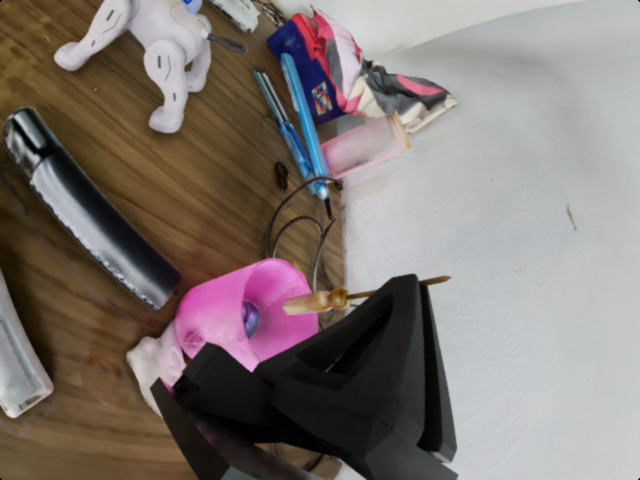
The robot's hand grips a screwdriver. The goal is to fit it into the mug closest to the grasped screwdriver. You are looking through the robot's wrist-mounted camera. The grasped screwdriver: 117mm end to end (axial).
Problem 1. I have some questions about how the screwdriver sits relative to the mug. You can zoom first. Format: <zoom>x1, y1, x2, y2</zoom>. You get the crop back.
<zoom>180, 220, 400, 440</zoom>
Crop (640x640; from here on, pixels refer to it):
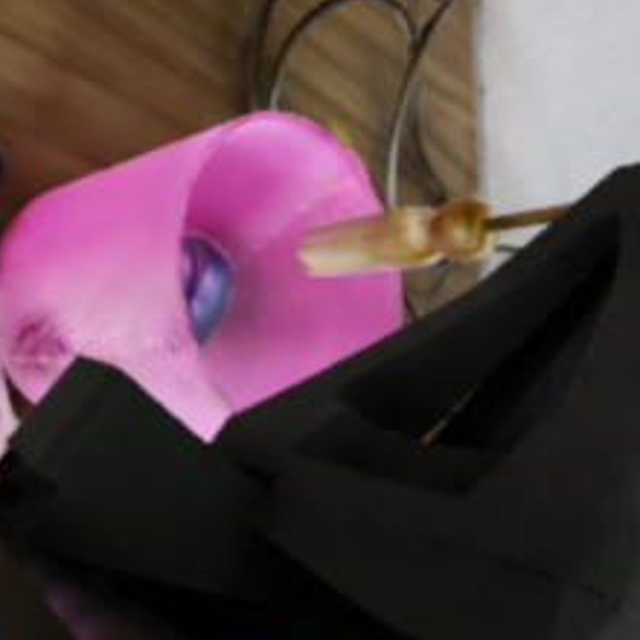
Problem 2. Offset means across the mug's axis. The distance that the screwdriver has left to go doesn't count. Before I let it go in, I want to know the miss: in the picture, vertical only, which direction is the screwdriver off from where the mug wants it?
Up
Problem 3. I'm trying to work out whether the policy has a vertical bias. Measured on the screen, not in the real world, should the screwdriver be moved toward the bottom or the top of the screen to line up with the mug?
Bottom
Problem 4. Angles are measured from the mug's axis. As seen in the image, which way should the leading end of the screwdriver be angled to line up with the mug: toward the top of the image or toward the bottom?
bottom
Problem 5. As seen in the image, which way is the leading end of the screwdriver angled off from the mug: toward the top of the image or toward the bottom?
top
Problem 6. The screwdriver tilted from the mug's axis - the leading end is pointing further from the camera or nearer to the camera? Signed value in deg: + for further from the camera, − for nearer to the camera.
15
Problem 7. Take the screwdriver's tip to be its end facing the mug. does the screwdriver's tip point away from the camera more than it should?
yes
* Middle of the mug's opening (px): [305, 276]
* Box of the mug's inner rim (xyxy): [182, 118, 397, 440]
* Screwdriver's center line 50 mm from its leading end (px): [462, 229]
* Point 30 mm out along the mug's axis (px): [409, 259]
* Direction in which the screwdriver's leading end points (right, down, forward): [-0.67, 0.26, 0.69]
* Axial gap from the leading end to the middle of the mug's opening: 3 mm
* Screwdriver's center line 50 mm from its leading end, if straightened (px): [497, 215]
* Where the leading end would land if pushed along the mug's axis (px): [302, 253]
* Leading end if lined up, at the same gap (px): [315, 275]
